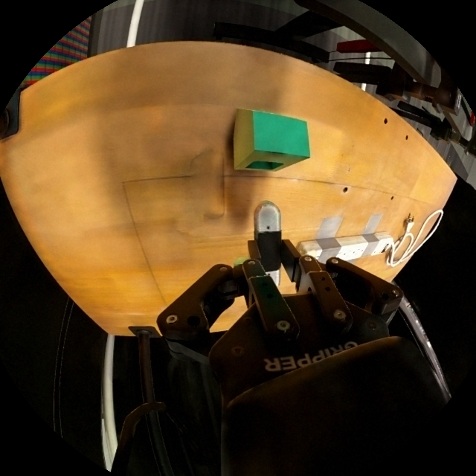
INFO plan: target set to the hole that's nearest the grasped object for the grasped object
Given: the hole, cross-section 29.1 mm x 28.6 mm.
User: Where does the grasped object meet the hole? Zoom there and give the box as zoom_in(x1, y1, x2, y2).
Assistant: zoom_in(170, 140, 360, 330)
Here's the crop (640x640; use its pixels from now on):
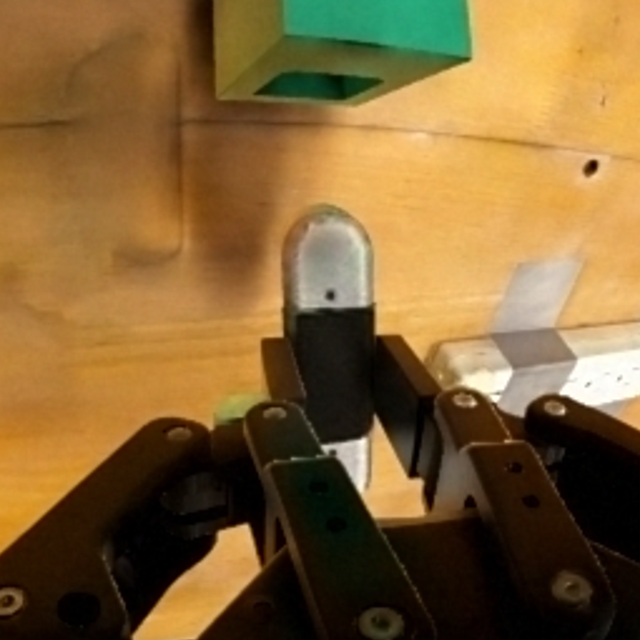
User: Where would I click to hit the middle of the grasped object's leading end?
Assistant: [323, 206]
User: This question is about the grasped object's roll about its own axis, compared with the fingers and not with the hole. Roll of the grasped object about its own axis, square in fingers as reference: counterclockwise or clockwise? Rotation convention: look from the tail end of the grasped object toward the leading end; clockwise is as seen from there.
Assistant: Counterclockwise
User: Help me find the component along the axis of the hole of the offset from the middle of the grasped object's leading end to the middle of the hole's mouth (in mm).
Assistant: 32.4
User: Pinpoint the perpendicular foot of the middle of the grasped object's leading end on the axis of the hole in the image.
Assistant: [320, 206]
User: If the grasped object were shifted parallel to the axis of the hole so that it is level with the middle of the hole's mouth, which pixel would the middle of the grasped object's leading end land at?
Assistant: [319, 87]
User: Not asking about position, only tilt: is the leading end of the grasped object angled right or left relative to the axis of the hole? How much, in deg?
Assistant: 2 degrees left
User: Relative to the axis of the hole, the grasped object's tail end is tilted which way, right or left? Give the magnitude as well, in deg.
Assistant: 2 degrees right
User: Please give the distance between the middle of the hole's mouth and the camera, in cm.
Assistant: 16.9 cm
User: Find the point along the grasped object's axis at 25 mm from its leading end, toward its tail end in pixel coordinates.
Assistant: [326, 298]
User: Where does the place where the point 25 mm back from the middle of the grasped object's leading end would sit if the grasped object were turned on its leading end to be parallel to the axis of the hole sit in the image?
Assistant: [323, 300]
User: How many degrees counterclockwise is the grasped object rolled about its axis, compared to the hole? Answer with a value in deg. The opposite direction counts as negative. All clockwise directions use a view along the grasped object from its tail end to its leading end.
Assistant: 18
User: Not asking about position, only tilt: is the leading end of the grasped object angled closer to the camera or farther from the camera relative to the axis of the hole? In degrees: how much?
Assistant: 7 degrees closer
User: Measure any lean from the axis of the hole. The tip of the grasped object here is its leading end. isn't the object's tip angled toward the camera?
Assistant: yes
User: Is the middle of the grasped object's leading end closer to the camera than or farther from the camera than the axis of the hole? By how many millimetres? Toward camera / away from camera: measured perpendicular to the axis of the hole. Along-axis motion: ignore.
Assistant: Unclear from this view: probably between 5.0 mm closer and 8.0 mm farther. I'd look again from closer, or from another side.
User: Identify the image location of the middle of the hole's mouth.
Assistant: [317, 87]
